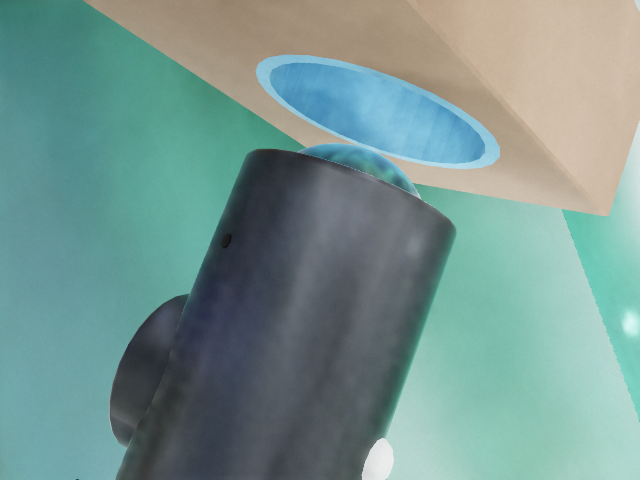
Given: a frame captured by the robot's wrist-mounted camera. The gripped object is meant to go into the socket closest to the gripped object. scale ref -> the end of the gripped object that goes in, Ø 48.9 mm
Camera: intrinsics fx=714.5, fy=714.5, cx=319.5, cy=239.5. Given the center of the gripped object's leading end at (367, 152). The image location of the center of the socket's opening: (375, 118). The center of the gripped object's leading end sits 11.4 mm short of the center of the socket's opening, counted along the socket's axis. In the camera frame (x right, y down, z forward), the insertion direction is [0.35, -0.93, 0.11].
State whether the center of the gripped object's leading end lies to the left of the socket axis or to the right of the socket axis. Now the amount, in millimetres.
1.0 mm right

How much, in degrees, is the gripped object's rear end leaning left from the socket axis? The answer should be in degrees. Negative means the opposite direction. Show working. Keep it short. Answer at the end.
Leading end at (367, 152)
50 mm back along its center line: (285, 367)
If it were straight, that would be at (288, 367)
The difference has a component of 2.4 px left
At about 4.69 px/mm, that's 2.4 / 4.69 = 0.5 mm
Its rear end leans asin(0.5 / 50) = 1° that way, so its leading end points right
So: 1

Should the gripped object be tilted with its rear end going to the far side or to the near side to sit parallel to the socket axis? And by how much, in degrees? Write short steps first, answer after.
If it were straight, the gripped object would be seen about 76° from end-on
It's seen about 74° from end-on
Its rear end leans 76 - 74 = 2° to the near side, so its leading end points to the far side
So: 2° to the far side

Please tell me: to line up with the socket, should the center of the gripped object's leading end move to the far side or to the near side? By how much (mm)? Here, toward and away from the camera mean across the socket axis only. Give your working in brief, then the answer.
Leading end at (367, 152), socket at (375, 118)
Gap along the axis ≈ 11.4 mm
Pushed straight in, it lands at (384, 106)
Its miss has a component of 14.4 px to the near side
Scale that way ≈ 1.3 px/mm
Offset = 14.4 / 1.3 = 11.1 mm
So: 11.1 mm to the far side
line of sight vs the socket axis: 73°
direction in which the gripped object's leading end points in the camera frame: [0.35, -0.93, 0.13]
